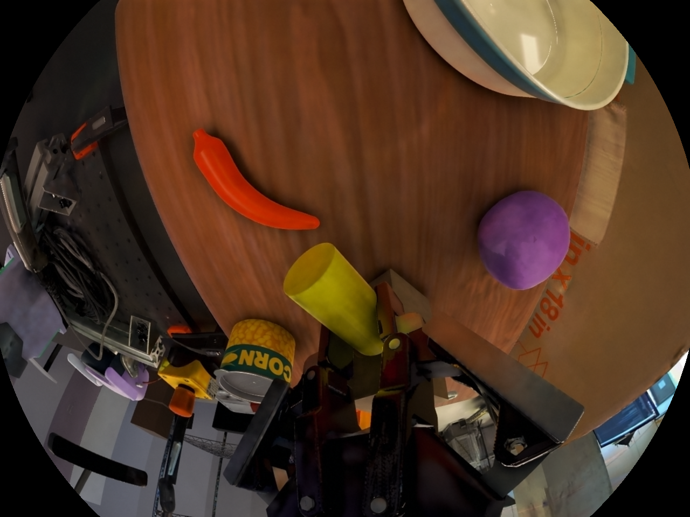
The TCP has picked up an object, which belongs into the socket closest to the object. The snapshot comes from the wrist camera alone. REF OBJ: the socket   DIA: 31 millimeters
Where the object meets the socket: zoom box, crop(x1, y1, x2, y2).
crop(240, 170, 470, 400)
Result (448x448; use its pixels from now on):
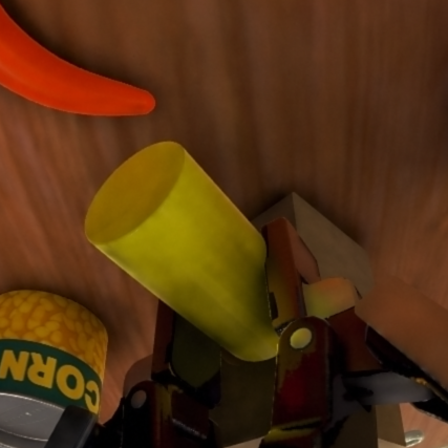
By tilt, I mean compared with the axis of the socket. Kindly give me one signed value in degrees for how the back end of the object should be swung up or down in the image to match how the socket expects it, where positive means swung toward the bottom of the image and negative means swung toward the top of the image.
+8°
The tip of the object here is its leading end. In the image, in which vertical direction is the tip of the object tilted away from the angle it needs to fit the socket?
Down
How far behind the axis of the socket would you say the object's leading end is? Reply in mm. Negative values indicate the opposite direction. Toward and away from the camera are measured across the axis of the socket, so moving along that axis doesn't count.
-12
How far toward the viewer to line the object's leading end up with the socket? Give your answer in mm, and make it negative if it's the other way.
-12
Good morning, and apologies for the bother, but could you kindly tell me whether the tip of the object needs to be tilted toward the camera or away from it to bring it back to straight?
Toward
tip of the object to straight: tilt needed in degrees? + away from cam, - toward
-9°
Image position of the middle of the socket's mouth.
(250, 320)
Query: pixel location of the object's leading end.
(265, 316)
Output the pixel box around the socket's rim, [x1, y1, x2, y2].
[217, 277, 287, 365]
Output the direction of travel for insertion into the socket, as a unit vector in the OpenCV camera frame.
[0.73, 0.54, 0.41]
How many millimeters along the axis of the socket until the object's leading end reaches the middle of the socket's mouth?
5 mm
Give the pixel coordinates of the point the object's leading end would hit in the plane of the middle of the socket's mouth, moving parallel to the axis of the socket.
(277, 322)
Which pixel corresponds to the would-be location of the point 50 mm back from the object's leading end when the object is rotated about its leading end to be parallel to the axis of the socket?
(127, 234)
